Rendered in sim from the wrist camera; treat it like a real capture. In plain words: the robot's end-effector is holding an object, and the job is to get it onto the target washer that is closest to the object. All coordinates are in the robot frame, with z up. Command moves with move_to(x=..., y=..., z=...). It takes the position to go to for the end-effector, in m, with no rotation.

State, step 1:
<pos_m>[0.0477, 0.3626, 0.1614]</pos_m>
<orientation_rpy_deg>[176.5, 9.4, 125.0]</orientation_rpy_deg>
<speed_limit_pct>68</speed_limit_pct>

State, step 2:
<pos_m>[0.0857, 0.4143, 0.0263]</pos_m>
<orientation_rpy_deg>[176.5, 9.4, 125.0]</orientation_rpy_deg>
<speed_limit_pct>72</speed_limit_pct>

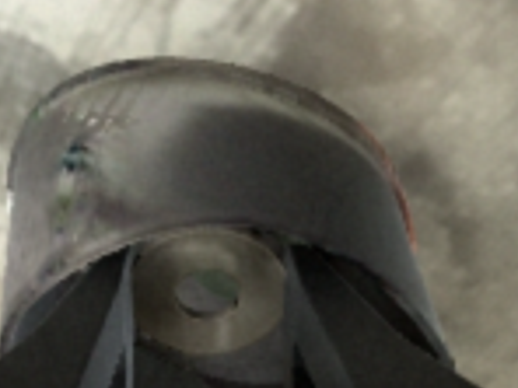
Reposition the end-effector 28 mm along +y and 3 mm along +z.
move_to(x=0.0857, y=0.4423, z=0.0293)
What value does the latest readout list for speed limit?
72%
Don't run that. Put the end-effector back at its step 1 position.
move_to(x=0.0477, y=0.3626, z=0.1614)
